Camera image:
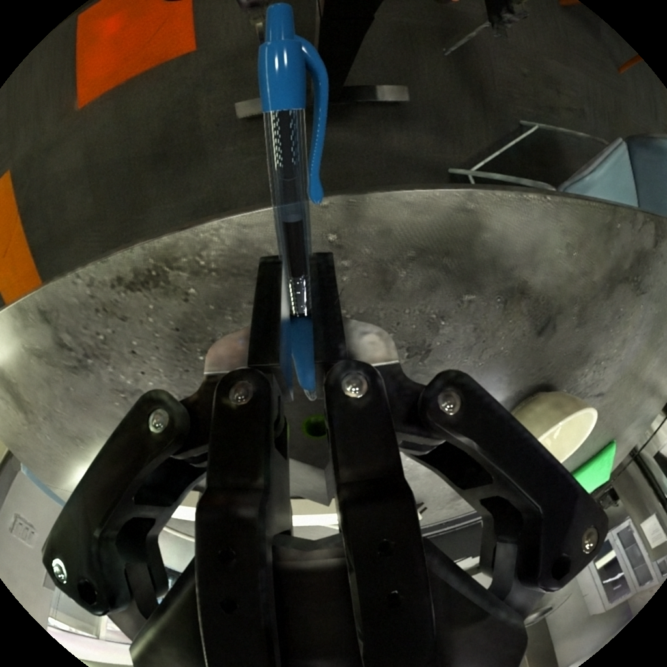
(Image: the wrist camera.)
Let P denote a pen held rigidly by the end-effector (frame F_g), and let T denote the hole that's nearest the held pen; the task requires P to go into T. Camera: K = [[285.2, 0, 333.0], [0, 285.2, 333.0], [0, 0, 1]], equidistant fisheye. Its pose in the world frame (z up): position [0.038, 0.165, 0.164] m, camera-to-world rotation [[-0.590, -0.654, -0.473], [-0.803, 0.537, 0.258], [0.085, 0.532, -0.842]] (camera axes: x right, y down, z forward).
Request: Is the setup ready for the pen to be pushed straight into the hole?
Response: No. Swing the pen's back end 11 degrees away from the viewer, pivoting on its leading end. Shift the pen 1 mm to the right and 3 mm toward the viewer. Then slide it straight in.
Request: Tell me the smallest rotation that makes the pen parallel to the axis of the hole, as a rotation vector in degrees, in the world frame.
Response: [6, 9, 0]
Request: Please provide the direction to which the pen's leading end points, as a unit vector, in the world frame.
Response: [-0.81, 0.55, -0.20]
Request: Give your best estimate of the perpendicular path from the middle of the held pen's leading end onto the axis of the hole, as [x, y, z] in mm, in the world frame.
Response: [-0.5, -0.7, 2.6]
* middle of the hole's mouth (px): (317, 426)
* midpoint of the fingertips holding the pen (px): (298, 276)
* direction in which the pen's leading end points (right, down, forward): [0.01, 0.72, 0.69]
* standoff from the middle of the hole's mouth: 18 mm
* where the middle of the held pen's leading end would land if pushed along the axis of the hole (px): (315, 422)
